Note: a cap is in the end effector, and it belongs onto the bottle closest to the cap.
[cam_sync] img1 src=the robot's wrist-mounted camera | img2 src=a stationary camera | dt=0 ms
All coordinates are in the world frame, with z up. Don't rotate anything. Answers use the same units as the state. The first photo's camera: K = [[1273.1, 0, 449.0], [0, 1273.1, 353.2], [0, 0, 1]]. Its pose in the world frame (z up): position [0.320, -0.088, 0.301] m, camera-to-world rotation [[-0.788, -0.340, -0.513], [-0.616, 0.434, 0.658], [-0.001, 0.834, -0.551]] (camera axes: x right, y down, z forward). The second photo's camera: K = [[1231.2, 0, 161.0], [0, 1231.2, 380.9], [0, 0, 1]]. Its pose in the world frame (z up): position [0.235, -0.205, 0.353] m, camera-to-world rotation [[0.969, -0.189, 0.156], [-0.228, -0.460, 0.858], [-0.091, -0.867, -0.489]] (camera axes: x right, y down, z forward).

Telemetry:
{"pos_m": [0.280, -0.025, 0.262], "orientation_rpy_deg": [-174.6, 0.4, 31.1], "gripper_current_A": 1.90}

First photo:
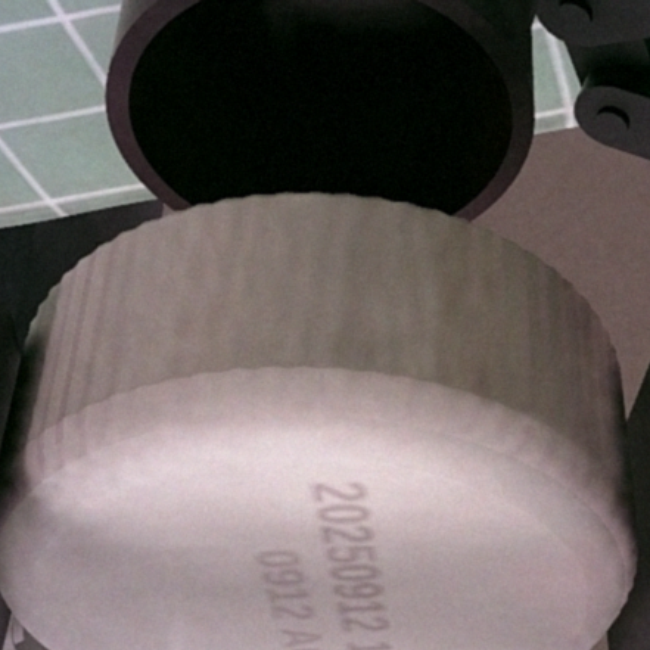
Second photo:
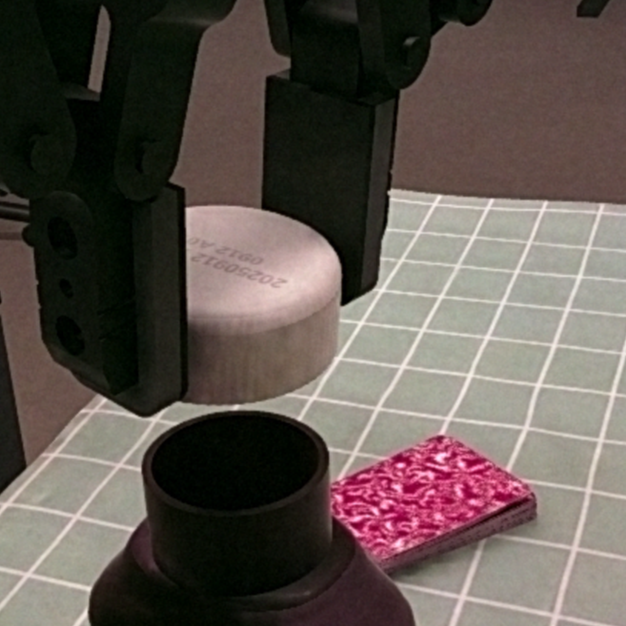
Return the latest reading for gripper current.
1.90 A
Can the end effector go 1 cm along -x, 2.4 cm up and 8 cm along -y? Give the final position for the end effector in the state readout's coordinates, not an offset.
[0.270, -0.105, 0.286]
